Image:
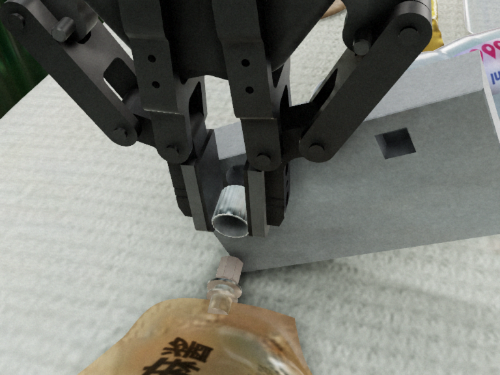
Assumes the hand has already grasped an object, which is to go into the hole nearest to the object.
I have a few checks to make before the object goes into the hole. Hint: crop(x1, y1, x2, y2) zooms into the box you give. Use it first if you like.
crop(180, 130, 290, 240)
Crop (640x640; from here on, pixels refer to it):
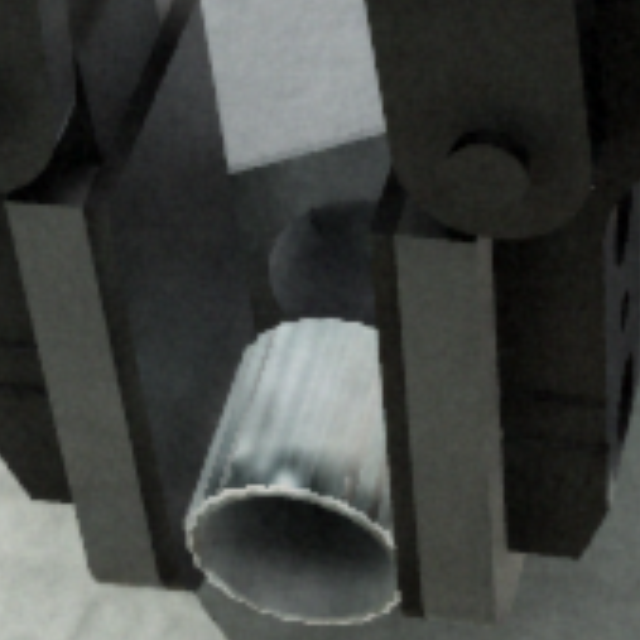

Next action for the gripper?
Swing the object's tail end 3° left and 5° towards the camera, pivoting on its leading end. Then slide it straight in.
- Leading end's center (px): (346, 381)
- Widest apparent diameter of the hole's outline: 232 px
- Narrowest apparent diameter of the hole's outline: 164 px
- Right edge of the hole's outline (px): (490, 328)
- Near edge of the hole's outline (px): (409, 209)
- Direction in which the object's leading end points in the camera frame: [0.20, -0.75, 0.63]
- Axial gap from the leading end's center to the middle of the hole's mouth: 10 mm
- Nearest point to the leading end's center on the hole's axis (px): (348, 380)
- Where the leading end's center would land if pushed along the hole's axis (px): (379, 290)
